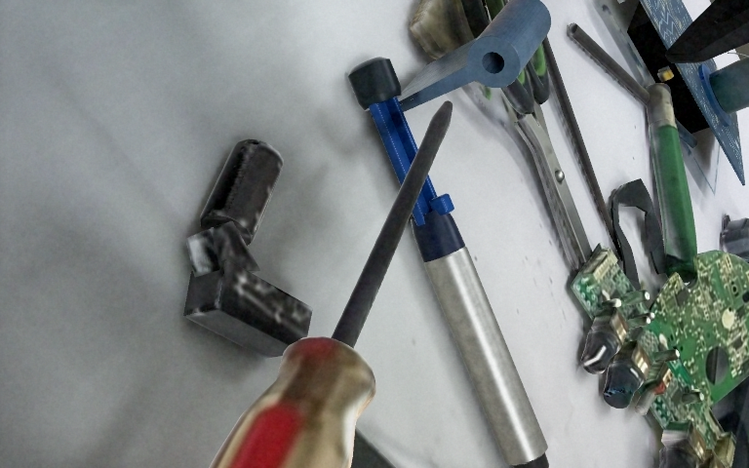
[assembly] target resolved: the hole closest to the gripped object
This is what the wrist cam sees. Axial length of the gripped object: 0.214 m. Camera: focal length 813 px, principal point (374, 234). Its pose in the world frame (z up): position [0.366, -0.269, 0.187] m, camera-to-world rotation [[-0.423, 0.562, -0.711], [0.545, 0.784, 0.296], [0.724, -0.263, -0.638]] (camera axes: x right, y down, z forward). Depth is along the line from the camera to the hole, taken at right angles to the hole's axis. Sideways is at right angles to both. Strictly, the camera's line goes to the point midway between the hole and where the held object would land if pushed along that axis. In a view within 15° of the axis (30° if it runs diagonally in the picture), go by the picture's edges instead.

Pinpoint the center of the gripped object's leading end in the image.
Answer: (448, 104)
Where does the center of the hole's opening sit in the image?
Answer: (493, 62)
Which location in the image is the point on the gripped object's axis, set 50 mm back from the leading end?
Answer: (410, 183)
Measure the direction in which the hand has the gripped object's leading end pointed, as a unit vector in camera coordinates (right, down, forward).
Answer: [0.30, -0.59, 0.75]
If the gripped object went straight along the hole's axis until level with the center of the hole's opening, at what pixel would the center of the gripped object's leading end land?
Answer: (468, 79)
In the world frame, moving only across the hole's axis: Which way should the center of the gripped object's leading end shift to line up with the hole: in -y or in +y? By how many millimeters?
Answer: -y, 1.5 mm
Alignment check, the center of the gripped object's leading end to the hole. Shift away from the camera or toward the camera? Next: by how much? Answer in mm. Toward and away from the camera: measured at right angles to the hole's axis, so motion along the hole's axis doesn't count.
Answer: Toward, 11.4 mm
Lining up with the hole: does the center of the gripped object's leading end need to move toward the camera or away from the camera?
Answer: Toward
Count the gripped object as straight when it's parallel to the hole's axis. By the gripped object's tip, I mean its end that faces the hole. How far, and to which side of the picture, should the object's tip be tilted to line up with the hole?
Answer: 7° to the right
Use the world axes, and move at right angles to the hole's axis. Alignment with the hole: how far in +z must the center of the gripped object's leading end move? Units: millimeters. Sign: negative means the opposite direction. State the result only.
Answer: 11.8
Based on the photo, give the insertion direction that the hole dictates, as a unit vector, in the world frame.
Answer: [-1.00, 0.00, 0.00]
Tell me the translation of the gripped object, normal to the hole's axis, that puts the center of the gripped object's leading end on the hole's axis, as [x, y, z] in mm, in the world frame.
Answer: [0.0, -1.5, 11.8]
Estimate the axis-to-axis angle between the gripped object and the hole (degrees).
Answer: 8 degrees
